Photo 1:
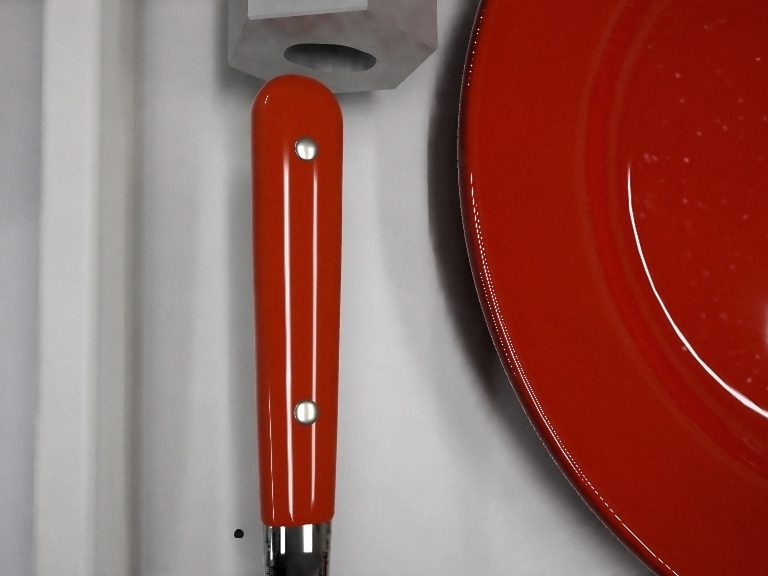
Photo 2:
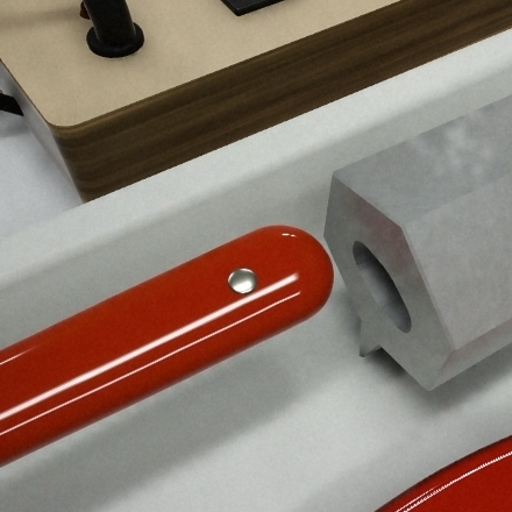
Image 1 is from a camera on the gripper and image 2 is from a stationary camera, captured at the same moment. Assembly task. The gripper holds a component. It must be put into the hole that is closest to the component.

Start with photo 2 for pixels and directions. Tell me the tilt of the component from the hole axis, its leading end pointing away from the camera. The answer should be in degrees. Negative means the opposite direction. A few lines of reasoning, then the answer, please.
If it were straight, the component would be seen about 73° from end-on
It's seen about 72° from end-on
Its back end leans 73 - 72 = 1° toward the camera, so its leading end points away from the camera
Answer: 1
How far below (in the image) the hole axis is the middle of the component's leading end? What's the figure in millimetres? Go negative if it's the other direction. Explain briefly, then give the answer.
Leading end at x=326, y=253, hole at x=381, y=287
Gap along the axis ≈ 7.3 mm
Pushed straight in, it lands at x=360, y=237
Its miss has a component of 53.9 px up in the image
Scale that way ≈ 5.37 px/mm
Offset = 53.9 / 5.37 = 10.0 mm
Answer: -10.0
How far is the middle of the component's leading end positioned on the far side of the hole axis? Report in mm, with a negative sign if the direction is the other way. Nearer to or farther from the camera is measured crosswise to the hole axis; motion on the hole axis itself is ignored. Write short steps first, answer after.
Photo 2: leading end at x=326, y=253, hole at x=381, y=287
Photo 1: leading end at x=297, y=76, hole at x=330, y=58
Let g be the gap along the axis, d the offset away from photo 2's camera, and s the offset downward in photo 2
s ≈ -10.0 mm
In photo 2 it looks 6.0 mm out along the axis: 0.94 g + 0.34 d + 0.01 s = 6.0
In photo 1 it looks -6.7 mm across the axis (right is positive): -0.61 d + 0.79 s = -6.7
Solving: g = 7.2 mm, d = -2.0 mm
Answer: -2.0
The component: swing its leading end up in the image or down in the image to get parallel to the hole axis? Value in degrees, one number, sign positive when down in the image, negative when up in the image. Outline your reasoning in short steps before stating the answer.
Leading end at x=326, y=253
50 mm back along its center line: x=47, y=384
If it were straight, that would be at x=48, y=386
The difference has a component of 2.1 px up in the image
At about 6.51 px/mm, that's 2.1 / 6.51 = 0.3 mm
Its back end leans asin(0.3 / 50) = 0° that way
Answer: 0
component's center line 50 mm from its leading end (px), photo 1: x=297, y=322
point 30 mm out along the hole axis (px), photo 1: x=331, y=195
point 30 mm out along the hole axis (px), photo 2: x=237, y=361
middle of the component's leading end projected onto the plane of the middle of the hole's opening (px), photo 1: x=297, y=41
